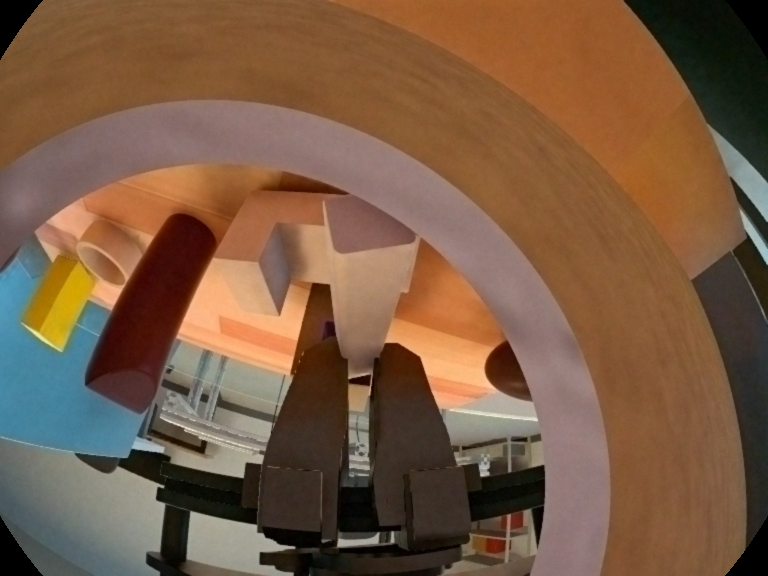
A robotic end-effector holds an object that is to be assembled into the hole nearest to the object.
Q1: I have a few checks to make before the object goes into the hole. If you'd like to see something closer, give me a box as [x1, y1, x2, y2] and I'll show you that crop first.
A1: [280, 250, 480, 450]
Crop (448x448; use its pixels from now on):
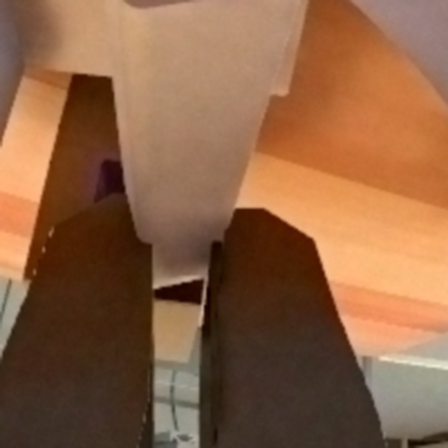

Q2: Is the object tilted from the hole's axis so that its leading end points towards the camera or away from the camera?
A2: Away

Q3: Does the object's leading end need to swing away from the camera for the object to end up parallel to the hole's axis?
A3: No

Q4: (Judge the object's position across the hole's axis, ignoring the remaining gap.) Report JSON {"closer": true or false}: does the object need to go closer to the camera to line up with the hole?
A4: {"closer": false}

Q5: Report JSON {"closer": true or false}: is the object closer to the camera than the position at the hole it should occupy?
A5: {"closer": true}

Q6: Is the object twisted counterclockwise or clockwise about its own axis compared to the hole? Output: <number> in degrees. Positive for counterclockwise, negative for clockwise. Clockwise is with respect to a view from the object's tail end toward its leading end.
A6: 20

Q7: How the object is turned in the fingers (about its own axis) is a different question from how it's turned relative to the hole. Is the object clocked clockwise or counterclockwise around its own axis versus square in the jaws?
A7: Counterclockwise

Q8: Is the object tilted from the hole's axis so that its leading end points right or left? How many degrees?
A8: Right, 1 degree
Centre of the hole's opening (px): (138, 201)
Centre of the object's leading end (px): (172, 251)
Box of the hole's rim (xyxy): [87, 158, 187, 246]
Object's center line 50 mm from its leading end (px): (185, 87)
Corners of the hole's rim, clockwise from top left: (102, 158), (187, 170), (177, 246), (87, 233)
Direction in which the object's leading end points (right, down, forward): [-0.10, 0.48, 0.87]
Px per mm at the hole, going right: 6.4
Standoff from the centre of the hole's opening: 0.29 cm
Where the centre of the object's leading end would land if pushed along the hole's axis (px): (171, 258)
